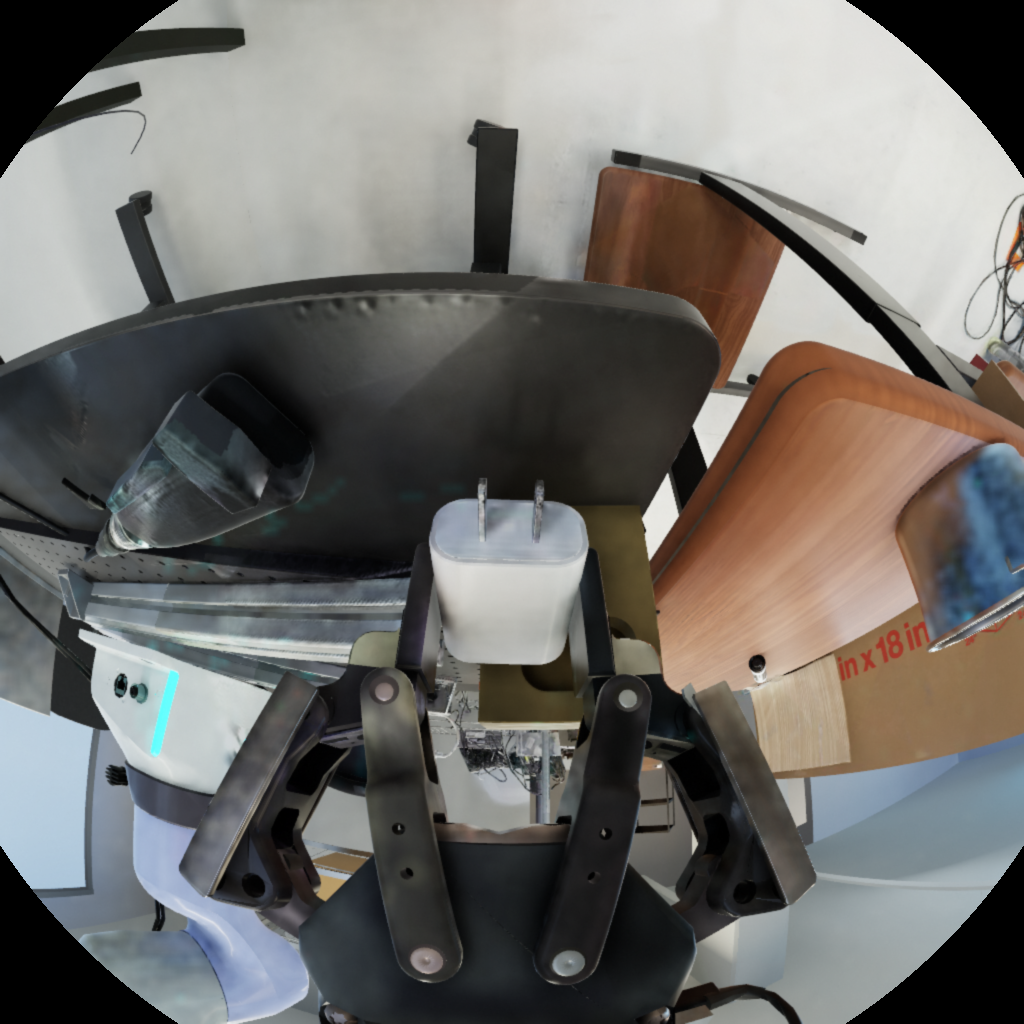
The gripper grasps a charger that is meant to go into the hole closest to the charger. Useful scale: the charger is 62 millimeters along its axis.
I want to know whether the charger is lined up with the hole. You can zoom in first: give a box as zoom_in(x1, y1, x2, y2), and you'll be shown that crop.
zoom_in(280, 370, 730, 820)
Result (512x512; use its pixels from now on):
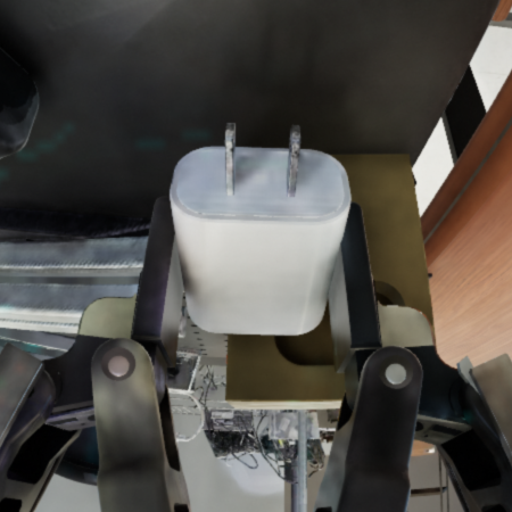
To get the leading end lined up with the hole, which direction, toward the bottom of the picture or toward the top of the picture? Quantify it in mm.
Down, 3.1 mm
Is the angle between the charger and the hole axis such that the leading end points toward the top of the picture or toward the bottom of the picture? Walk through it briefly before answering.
Leading end at (256, 300)
50 mm back along its center line: (261, 170)
If it were straight, that would be at (241, 223)
The difference has a component of 57.9 px toward the top of the picture
At about 4.3 px/mm, that's 57.9 / 4.3 = 13.5 mm
Its back end leans asin(13.5 / 50) = 16° that way, so its leading end points toward the bottom of the picture
Answer: Down
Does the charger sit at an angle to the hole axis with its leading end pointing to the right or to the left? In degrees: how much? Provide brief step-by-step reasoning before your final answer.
Leading end at (256, 300)
50 mm back along its center line: (261, 170)
If it were straight, that would be at (241, 223)
The difference has a component of 18.1 px to the right
At about 4.94 px/mm, that's 18.1 / 4.94 = 3.7 mm
Its back end leans asin(3.7 / 50) = 4° that way, so its leading end points to the left
Answer: Left, 4 deg
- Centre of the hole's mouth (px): (341, 322)
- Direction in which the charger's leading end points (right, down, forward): [-0.03, 0.76, 0.65]
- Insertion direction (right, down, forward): [0.04, 0.55, 0.83]
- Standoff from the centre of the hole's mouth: 16.7 mm
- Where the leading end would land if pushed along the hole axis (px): (258, 315)
